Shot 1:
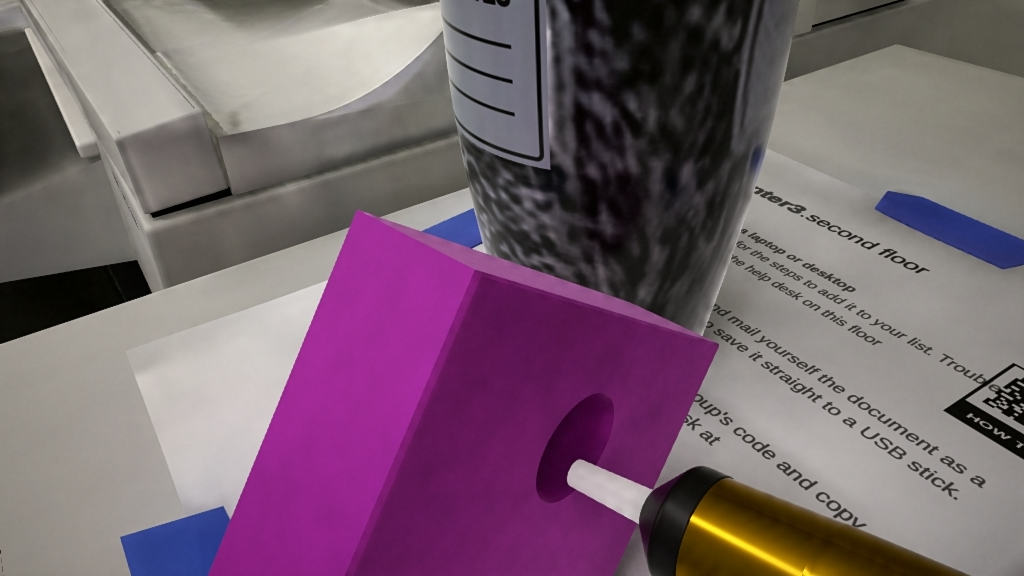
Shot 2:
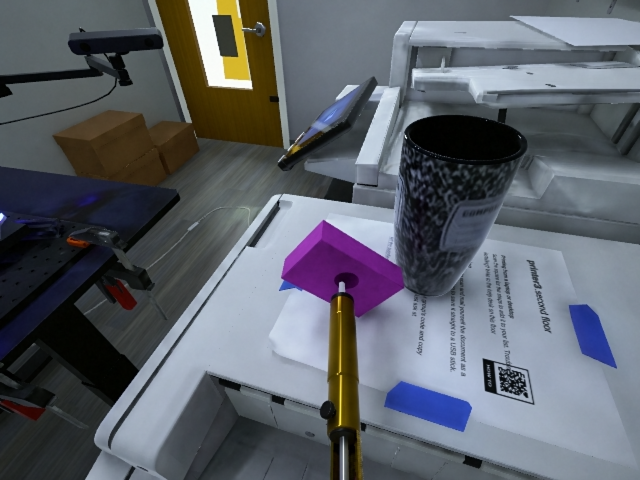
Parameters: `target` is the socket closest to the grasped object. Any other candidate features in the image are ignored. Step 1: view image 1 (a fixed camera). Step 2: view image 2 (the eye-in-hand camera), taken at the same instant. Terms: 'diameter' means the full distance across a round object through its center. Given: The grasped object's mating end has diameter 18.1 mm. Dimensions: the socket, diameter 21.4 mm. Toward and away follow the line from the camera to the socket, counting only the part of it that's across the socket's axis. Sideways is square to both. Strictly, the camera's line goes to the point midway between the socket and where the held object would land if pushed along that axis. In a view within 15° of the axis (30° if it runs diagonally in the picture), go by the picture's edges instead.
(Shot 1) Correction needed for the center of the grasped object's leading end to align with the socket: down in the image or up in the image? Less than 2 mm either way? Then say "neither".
up
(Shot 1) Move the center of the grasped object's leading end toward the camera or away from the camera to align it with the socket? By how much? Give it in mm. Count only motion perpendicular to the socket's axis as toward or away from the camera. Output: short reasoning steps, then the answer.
Shot 1: leading end at (576, 472), socket at (576, 448)
Shot 2: leading end at (341, 283), socket at (346, 280)
Let g be the gap along the axis, d the offset away from shot 1's camera, and s the offset downward in shot 1
s ≈ 3.6 mm
In shot 1 it looks 2.0 mm out along the axis: 0.91 g + 0.42 d - 0.01 s = 2.0
In shot 2 it looks -4.0 mm across the axis (right is positive): 0.57 d - 0.82 s = -4.0
Solving: g = 3.1 mm, d = -1.8 mm
Answer: away, 1.8 mm
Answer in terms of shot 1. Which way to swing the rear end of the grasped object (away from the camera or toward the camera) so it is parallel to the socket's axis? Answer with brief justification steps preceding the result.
If it were straight, the grasped object would be seen about 66° from end-on
It's seen about 59° from end-on
Its rear end leans 66 - 59 = 7° toward the camera, so its leading end points away from the camera
Answer: away
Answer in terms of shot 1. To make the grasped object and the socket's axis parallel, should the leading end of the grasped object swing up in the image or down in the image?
up
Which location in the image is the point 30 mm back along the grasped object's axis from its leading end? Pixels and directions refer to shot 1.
(740, 553)
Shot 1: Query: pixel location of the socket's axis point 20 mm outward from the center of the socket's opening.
(675, 510)
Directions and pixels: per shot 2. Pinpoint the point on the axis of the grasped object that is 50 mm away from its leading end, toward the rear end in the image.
(342, 329)
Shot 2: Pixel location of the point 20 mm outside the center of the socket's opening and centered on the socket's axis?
(346, 299)
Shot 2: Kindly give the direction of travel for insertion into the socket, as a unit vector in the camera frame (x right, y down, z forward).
[0.07, -0.67, 0.74]
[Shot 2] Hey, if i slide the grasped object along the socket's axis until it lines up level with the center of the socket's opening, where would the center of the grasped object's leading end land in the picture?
(341, 281)
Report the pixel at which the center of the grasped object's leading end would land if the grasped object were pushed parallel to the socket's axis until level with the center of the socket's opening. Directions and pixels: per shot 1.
(562, 463)
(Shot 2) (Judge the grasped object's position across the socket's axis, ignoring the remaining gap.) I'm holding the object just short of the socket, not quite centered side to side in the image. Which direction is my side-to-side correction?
Rightward.
